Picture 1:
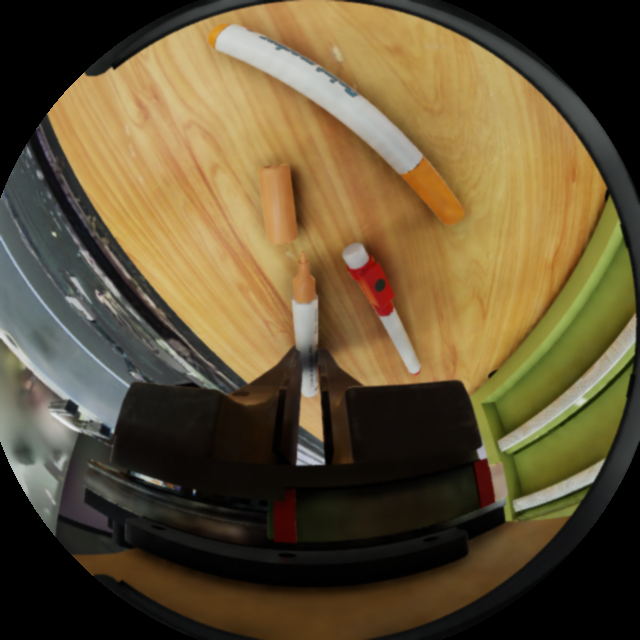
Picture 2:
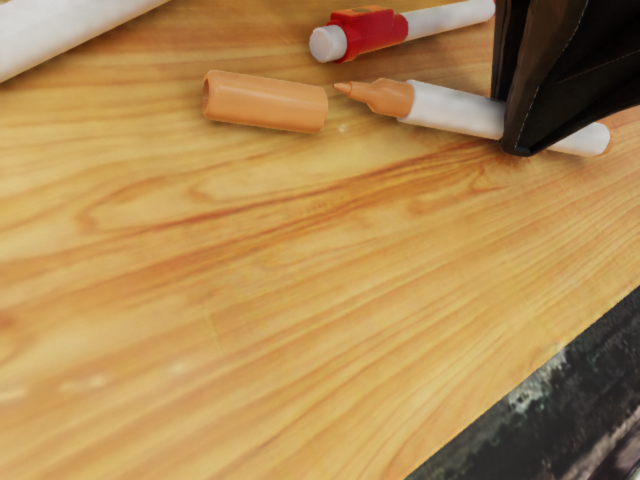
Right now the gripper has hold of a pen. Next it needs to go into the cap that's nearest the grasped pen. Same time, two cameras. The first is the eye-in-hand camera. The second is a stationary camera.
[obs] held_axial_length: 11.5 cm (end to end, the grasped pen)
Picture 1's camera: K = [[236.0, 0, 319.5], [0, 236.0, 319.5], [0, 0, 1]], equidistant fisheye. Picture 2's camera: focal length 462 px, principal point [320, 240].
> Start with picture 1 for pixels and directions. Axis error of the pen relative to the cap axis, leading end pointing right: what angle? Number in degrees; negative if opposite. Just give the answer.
4
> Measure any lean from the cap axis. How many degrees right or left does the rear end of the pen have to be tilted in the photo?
4° right.
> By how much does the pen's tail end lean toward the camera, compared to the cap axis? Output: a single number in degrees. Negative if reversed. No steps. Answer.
0
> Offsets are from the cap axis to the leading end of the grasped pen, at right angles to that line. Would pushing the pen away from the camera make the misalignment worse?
No
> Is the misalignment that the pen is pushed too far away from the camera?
No
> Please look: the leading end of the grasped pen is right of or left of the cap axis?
Right
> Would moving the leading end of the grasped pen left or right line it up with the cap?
Left
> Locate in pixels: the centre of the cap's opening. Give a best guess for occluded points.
[282, 238]
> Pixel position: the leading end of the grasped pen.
[302, 251]
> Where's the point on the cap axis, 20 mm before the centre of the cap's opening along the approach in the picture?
[288, 277]
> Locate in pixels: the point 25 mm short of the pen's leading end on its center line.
[304, 298]
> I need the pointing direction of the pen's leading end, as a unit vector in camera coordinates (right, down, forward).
[0.01, -0.74, -0.68]
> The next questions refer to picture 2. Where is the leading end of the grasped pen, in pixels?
[333, 85]
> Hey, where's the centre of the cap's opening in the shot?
[318, 110]
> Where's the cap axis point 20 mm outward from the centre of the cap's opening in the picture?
[379, 119]
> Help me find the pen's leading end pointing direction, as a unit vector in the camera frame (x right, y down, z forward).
[-0.92, -0.06, -0.40]
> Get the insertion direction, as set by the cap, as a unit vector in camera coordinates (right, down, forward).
[-0.90, -0.01, -0.44]
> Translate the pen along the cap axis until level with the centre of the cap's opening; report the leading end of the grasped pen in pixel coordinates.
[316, 82]
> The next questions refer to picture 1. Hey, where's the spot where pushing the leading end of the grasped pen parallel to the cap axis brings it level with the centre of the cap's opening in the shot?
[301, 239]
